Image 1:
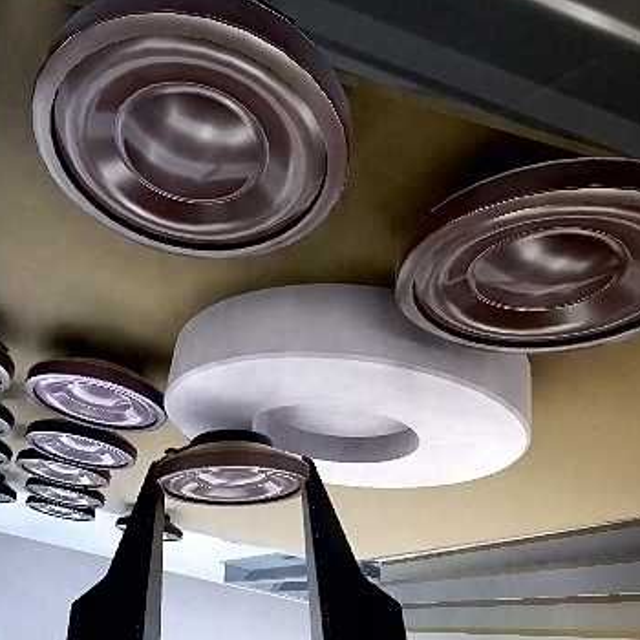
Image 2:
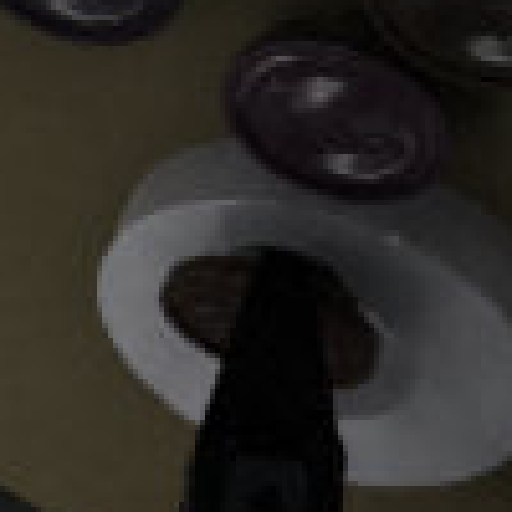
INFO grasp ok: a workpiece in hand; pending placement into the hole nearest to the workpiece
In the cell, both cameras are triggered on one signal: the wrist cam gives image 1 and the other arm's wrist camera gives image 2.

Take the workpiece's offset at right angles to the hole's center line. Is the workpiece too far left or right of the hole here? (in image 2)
left

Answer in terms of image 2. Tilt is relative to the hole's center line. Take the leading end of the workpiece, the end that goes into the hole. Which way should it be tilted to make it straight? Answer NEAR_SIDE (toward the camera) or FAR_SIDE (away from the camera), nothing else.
FAR_SIDE

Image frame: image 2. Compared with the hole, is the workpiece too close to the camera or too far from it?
Too close

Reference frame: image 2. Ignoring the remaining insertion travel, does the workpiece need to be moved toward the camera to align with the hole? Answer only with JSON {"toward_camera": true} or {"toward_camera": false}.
{"toward_camera": false}
